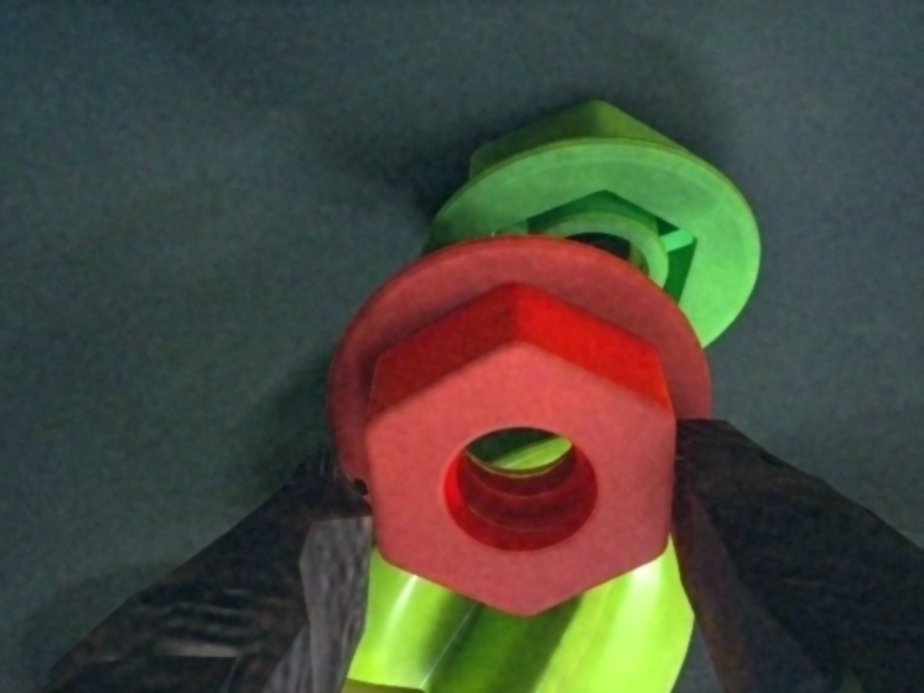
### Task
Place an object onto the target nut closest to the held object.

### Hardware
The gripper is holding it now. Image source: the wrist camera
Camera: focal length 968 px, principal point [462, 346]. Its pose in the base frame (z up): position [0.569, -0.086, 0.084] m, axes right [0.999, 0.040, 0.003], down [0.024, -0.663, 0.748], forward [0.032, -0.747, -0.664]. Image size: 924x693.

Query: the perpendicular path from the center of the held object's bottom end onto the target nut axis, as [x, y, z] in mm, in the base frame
[7.8, 0.9, 0.0]
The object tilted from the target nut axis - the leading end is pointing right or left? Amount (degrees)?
1 deg left
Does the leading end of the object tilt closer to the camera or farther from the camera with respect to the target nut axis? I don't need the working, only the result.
Farther
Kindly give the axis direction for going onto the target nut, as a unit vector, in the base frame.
[0.00, 0.00, -1.00]
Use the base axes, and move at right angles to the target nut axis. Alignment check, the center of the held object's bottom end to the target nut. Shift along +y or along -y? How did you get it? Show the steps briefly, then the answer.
Move right ≈ 7.8 mm, along [0.99, 0.17, 0.00]
Move farther from the camera ≈ 0.4 mm, along [0.17, -0.99, 0.00]
y: 7.8 × 0.17 + 0.4 × -0.99 = 0.9 mm
Final answer: +y
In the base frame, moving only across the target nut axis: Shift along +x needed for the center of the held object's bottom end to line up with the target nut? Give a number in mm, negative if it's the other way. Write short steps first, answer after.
Move right ≈ 7.8 mm, along [0.99, 0.17, 0.00]
Move farther from the camera ≈ 0.4 mm, along [0.17, -0.99, 0.00]
x: 7.8 × 0.99 + 0.4 × 0.17 = 7.8 mm
Final answer: 7.8
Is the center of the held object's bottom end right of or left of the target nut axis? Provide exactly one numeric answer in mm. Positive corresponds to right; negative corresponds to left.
-7.8
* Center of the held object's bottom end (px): [517, 405]
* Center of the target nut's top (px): [588, 286]
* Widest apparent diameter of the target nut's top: 344 px
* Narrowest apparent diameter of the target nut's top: 242 px
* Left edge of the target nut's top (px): [418, 302]
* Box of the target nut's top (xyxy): [419, 147, 762, 392]
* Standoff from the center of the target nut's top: 14.9 mm
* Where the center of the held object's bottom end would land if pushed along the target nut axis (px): [511, 290]
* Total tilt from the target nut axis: 20 deg
